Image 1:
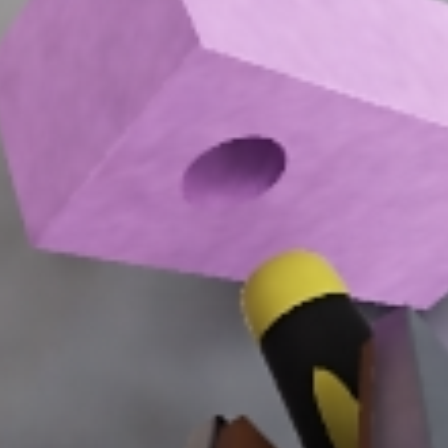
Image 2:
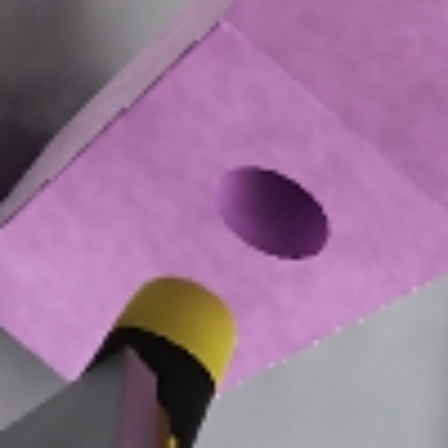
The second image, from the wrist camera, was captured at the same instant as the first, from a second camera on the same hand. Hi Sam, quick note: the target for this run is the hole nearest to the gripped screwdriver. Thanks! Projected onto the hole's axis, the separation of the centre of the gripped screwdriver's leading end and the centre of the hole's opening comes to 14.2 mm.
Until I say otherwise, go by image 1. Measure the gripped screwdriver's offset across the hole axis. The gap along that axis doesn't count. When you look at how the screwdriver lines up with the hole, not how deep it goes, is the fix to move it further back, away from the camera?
No

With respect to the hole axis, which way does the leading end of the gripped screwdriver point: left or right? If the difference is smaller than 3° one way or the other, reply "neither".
left

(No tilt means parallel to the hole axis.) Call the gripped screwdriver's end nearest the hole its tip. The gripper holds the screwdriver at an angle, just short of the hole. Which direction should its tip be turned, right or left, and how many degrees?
Right, 6.2 degrees
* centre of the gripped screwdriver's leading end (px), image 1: [274, 269]
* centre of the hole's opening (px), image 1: [234, 174]
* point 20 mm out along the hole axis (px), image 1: [283, 293]
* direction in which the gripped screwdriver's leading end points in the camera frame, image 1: [-0.42, -0.74, 0.52]
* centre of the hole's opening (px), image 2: [270, 214]
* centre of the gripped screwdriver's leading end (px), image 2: [196, 296]
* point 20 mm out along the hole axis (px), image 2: [201, 339]
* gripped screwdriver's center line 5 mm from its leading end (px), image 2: [177, 332]
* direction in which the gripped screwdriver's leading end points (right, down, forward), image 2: [0.41, -0.66, 0.63]
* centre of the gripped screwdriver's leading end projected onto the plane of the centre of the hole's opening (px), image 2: [245, 212]
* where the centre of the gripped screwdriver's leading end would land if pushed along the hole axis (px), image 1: [241, 187]

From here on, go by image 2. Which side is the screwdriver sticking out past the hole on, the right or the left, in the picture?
left

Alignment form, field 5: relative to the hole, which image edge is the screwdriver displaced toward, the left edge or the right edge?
Left edge
